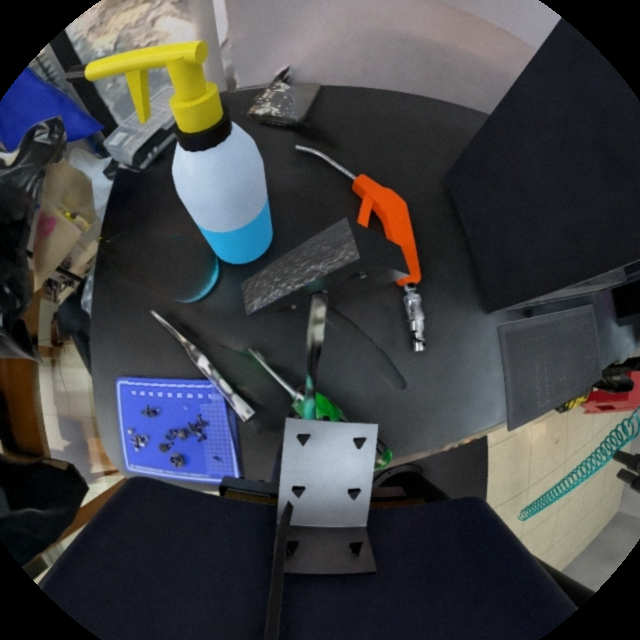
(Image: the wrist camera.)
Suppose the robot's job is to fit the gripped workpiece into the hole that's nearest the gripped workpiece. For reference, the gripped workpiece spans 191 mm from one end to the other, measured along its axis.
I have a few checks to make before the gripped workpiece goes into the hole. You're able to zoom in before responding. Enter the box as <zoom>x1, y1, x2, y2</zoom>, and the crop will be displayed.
<zoom>280, 260, 380, 360</zoom>
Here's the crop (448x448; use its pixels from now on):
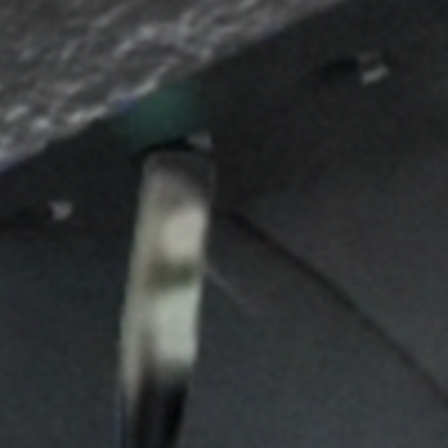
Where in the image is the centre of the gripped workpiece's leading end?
(180, 160)
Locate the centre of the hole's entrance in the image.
(174, 151)
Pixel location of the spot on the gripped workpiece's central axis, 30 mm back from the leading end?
(155, 345)
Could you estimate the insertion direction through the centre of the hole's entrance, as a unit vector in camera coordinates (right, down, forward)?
[-0.25, -0.96, 0.15]
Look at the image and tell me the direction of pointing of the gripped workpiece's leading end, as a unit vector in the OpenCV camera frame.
[0.13, -0.97, 0.19]
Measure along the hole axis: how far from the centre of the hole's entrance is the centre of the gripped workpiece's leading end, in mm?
4.2 mm
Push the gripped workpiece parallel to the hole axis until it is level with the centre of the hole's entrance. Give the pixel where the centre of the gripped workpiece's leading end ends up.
(174, 136)
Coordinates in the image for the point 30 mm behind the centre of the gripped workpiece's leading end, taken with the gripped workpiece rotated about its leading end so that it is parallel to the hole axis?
(228, 342)
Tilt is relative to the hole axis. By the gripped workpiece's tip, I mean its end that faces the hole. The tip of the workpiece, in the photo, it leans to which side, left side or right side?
right
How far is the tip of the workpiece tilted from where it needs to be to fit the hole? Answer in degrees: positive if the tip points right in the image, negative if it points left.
+21°
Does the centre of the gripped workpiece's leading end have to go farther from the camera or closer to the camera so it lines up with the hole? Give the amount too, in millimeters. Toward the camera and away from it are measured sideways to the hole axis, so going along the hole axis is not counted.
Can't tell exactly from this view: somewhere between 7.0 mm farther and 21.0 mm farther. I'd look again from closer, or from another side.
